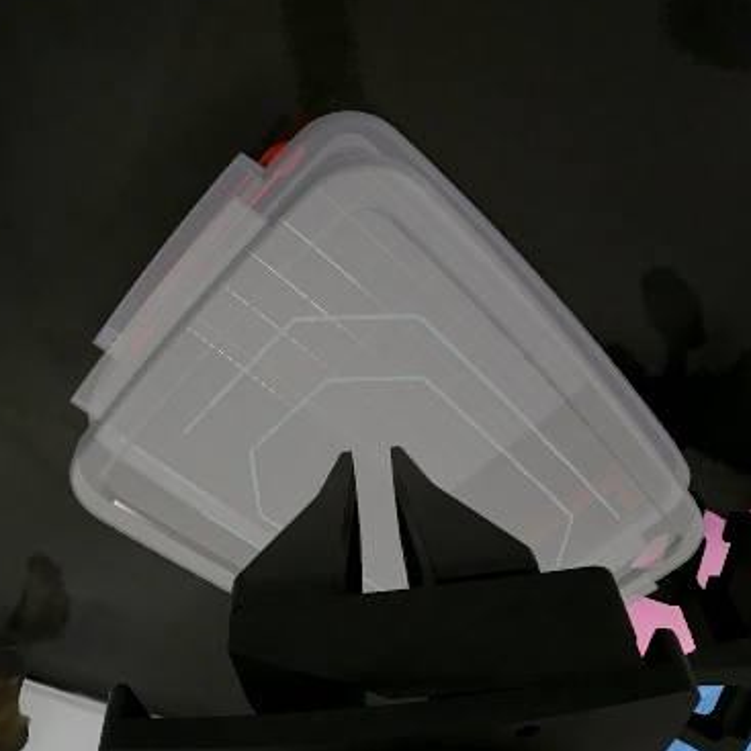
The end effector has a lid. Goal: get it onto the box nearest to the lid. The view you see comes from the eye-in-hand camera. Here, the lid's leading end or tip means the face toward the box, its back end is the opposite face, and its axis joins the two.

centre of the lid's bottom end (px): (420,501)
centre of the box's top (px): (414,458)
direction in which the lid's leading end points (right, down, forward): [-0.05, -0.67, 0.74]
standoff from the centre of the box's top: 9 mm
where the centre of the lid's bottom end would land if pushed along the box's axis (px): (417,485)
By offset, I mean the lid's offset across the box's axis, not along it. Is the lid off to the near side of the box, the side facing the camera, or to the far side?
far
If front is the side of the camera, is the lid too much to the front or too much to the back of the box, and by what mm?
Too much to the back, 11 mm.
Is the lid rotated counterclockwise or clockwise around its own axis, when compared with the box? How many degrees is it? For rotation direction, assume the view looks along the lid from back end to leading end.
clockwise, 1 deg
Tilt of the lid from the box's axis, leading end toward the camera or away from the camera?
toward
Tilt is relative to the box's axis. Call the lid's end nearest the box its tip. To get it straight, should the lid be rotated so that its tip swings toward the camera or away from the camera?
Away from the camera
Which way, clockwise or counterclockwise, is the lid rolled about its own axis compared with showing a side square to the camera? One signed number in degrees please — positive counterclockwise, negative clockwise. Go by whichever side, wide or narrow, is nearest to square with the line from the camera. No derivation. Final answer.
+34
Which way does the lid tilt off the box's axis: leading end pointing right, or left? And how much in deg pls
left, 1 deg
